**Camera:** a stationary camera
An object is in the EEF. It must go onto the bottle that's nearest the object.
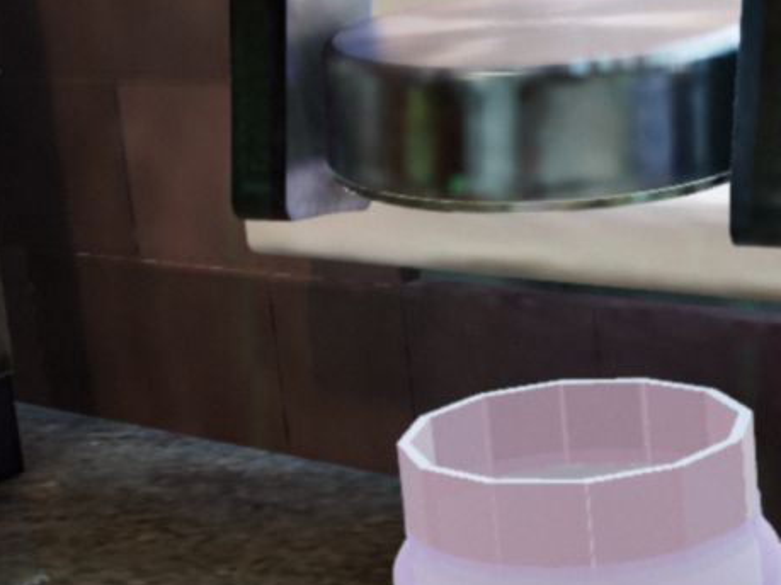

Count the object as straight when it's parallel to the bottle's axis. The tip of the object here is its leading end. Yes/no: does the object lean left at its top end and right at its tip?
no
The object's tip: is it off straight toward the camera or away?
Away, by 3.6°.
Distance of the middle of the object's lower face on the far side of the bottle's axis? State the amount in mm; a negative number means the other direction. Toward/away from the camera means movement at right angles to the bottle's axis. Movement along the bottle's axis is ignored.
-10
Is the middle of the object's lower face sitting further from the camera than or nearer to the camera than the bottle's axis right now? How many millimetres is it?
nearer, 10 mm
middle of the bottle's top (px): [572, 427]
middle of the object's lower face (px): [545, 158]
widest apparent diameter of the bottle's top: 351 px
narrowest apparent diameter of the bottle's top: 102 px
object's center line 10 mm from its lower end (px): [542, 62]
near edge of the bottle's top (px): [577, 483]
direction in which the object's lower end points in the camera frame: [0.10, 0.94, 0.32]
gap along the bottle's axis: 32 mm
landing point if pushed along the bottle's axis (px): [571, 454]
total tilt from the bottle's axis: 4.7°
